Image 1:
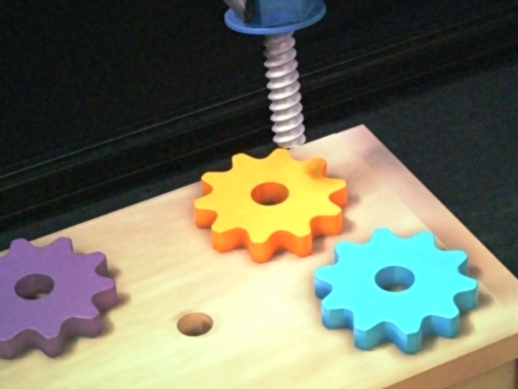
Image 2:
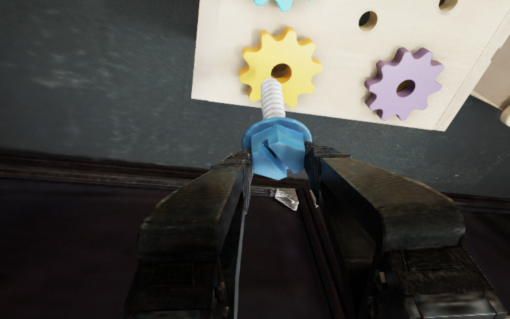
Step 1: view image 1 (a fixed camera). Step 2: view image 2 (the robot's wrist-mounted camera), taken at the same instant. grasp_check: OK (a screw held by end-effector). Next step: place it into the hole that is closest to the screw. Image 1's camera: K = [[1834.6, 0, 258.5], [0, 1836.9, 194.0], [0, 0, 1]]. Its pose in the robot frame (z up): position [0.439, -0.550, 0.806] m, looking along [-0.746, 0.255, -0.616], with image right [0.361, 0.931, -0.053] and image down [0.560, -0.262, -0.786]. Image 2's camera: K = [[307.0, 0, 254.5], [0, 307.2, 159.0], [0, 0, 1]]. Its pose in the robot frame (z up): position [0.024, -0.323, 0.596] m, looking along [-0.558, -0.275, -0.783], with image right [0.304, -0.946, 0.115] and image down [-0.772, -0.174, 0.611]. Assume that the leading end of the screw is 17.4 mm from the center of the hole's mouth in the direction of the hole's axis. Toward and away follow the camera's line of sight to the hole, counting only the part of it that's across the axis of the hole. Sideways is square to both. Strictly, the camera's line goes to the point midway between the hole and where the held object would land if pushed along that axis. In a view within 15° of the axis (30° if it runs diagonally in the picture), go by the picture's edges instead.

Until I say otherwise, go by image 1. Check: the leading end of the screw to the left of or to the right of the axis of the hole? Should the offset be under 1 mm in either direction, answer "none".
right

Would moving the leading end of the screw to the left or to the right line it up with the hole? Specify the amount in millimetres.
8.3 mm left

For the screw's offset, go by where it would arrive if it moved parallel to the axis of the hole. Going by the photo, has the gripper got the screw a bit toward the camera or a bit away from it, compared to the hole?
A bit away from the camera, 5.9 mm.

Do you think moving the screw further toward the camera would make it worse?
No

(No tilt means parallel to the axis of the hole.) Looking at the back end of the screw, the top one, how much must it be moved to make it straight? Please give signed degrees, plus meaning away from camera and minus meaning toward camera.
-12.3°

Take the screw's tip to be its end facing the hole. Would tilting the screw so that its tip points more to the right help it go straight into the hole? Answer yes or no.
no

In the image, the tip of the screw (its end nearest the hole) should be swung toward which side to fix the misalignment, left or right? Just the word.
left
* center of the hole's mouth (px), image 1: (269, 193)
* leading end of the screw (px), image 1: (290, 141)
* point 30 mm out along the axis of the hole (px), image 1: (265, 123)
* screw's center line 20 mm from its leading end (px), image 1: (284, 88)
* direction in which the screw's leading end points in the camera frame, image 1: [0.11, 0.89, 0.43]
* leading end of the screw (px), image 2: (269, 85)
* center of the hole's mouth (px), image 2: (281, 73)
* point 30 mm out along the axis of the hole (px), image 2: (291, 94)
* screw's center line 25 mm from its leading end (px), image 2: (272, 113)
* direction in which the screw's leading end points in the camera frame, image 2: [-0.03, -0.76, 0.65]
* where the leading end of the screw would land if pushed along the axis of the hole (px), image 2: (265, 73)
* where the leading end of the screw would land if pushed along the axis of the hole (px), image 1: (292, 181)

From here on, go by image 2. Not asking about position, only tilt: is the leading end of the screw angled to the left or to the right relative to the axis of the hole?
right

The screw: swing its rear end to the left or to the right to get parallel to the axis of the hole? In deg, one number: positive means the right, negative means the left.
9.2
